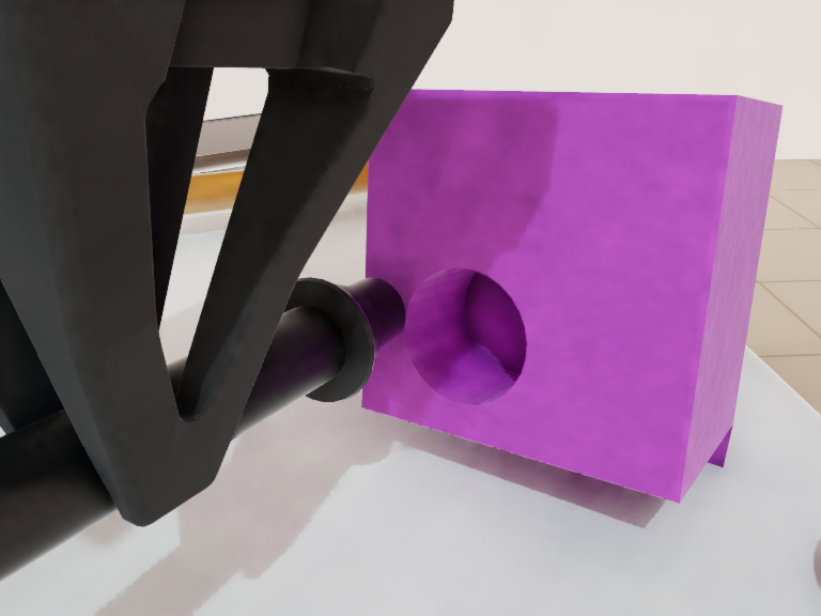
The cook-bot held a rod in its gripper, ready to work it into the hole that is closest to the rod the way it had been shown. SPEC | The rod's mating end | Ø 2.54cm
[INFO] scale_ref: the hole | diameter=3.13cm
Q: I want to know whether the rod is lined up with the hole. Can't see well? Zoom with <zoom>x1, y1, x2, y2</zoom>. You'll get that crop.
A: <zoom>130, 156, 590, 616</zoom>
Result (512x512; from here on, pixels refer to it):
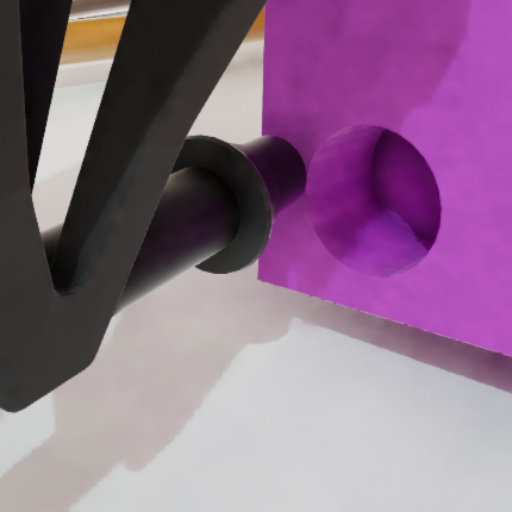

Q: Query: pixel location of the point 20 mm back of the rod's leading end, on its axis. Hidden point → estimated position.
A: x=217, y=201

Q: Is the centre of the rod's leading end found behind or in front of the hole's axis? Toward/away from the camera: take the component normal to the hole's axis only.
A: Behind

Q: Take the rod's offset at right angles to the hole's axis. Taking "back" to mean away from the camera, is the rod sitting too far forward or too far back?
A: too far back

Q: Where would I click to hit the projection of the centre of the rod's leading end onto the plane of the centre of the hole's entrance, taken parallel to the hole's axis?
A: x=307, y=161

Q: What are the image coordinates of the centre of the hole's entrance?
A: x=369, y=201

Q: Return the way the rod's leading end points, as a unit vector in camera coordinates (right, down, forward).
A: [0.47, -0.26, 0.84]

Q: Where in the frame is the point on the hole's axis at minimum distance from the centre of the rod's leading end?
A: x=339, y=214

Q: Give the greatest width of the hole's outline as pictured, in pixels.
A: 156

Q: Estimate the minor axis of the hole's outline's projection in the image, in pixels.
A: 130

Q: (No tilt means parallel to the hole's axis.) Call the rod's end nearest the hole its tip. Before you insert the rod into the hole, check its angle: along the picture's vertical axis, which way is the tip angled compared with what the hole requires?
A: Up

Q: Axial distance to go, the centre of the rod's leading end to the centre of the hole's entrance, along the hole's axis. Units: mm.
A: 12 mm

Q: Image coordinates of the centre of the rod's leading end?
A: x=275, y=171

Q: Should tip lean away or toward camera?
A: toward
